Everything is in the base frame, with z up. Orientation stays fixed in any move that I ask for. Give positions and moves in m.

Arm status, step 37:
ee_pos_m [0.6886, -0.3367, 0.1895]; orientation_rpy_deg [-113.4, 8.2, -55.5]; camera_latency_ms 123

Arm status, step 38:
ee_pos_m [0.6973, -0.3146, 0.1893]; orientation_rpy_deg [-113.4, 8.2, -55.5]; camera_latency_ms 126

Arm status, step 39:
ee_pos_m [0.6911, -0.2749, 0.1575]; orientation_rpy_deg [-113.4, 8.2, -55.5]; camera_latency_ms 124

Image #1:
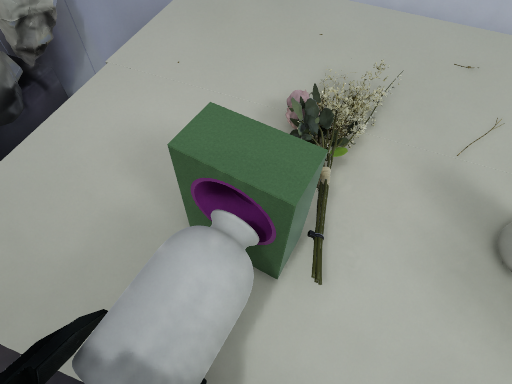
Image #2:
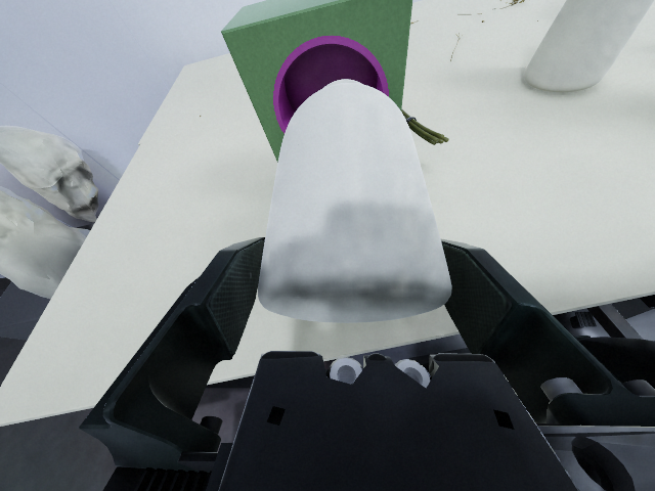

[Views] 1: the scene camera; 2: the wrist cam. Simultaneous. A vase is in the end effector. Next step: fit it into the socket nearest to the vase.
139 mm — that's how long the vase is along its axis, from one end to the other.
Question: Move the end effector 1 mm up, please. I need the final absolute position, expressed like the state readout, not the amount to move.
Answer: [0.6911, -0.2749, 0.1585]
